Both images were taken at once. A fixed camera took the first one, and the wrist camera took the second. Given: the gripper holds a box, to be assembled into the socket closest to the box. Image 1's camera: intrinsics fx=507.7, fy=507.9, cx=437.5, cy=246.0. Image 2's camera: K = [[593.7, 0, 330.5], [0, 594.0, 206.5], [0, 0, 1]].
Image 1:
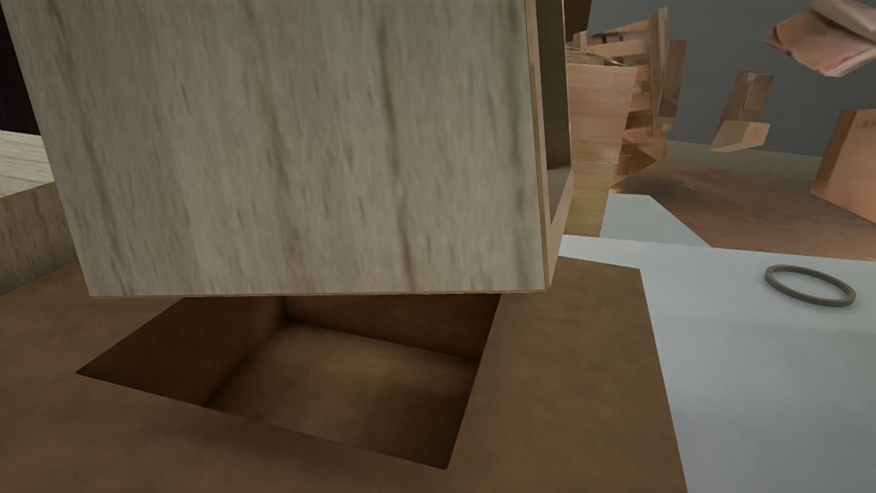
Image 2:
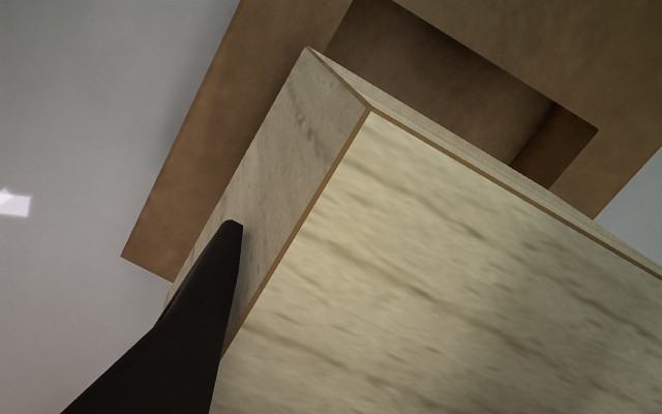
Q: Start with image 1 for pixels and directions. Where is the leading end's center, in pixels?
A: [383, 233]

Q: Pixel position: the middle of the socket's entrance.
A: [335, 311]

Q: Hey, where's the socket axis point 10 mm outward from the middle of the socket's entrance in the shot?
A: [334, 280]

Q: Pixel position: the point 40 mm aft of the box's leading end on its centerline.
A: [356, 54]

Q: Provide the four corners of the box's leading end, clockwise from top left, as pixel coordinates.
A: [88, 299], [317, 209], [573, 190], [549, 293]

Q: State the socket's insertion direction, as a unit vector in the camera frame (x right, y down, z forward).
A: [-0.06, 0.91, 0.42]

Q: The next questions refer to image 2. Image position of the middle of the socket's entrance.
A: [407, 170]

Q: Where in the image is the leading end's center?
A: [357, 242]

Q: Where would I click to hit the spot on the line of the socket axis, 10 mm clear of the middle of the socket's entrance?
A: [408, 183]

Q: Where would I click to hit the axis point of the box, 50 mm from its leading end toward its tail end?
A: [397, 333]

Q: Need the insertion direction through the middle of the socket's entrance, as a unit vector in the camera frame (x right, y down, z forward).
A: [0.09, -0.46, 0.88]

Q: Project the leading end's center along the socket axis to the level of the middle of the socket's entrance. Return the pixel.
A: [361, 197]

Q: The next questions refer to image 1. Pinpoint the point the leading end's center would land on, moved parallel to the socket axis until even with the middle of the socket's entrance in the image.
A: [381, 338]

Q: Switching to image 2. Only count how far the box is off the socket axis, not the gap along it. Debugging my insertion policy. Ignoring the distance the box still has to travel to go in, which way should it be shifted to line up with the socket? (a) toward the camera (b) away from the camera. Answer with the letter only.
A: a

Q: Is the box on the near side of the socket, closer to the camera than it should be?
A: No

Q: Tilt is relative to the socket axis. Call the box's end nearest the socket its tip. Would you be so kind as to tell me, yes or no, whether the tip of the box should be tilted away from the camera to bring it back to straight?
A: No

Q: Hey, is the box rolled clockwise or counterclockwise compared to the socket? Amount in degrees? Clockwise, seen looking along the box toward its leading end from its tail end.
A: Clockwise, 1 degree

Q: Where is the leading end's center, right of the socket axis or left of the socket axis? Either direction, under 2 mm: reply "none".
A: Left

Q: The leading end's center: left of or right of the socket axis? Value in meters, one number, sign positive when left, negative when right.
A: 0.0154

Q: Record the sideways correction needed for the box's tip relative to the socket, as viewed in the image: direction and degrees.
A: Right, 13°

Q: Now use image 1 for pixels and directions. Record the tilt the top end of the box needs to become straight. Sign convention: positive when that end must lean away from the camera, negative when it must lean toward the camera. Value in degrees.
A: -12°

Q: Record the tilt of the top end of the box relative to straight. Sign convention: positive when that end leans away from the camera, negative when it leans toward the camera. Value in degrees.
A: 12°
